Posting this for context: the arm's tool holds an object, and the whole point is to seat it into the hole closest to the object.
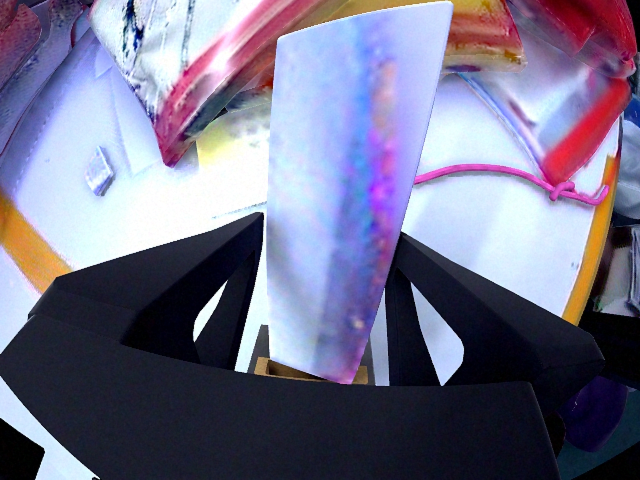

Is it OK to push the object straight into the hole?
No. Tilt the object's tail end 4° left and 5° to the far side, pivoting on its leading end. Twist it 14° counterclockwise, as seen from its tail end. Shift the object 3 mm to the far side. Then guide it straight in.
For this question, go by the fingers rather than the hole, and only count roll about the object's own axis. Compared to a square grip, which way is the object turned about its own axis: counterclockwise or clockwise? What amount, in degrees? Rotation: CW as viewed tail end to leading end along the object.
clockwise, 16°
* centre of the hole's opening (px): (311, 371)
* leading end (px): (311, 369)
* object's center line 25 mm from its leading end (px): (317, 338)
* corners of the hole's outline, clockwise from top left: (268, 359), (356, 367), (357, 382), (264, 374)
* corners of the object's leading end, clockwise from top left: (274, 350), (353, 377), (350, 387), (269, 360)
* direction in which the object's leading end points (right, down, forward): [-0.13, 0.84, 0.52]
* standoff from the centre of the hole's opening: 5 mm
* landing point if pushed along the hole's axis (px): (310, 375)
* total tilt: 7°
